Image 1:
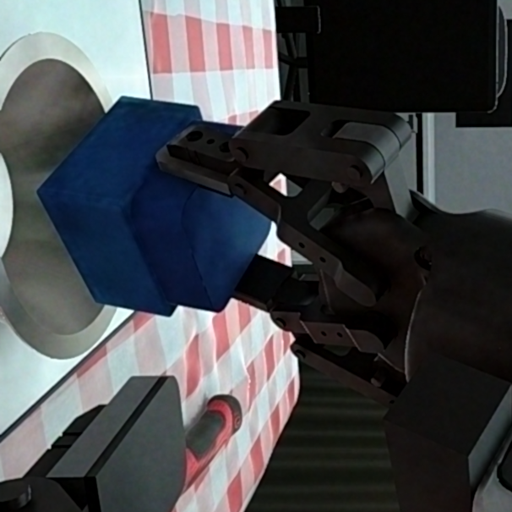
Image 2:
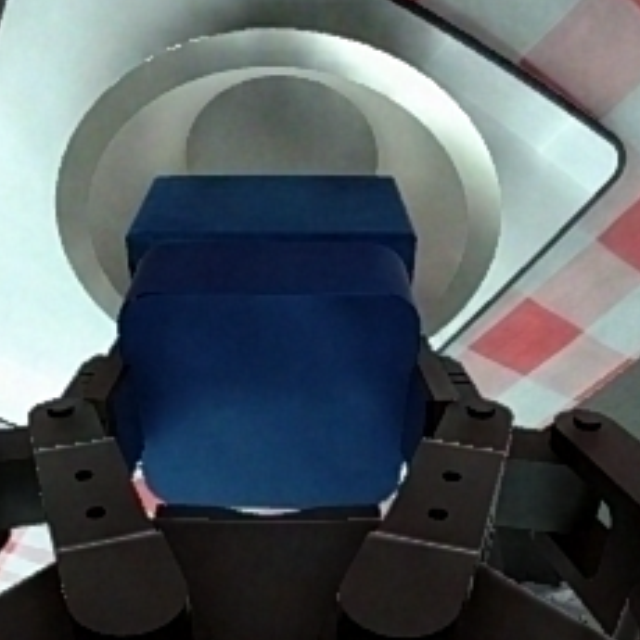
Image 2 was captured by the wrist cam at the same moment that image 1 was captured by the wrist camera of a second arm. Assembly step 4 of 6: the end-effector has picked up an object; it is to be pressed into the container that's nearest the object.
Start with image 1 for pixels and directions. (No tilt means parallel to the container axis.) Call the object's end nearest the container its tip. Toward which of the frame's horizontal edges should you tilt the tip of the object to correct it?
Toward the bottom edge
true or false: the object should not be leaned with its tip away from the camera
true
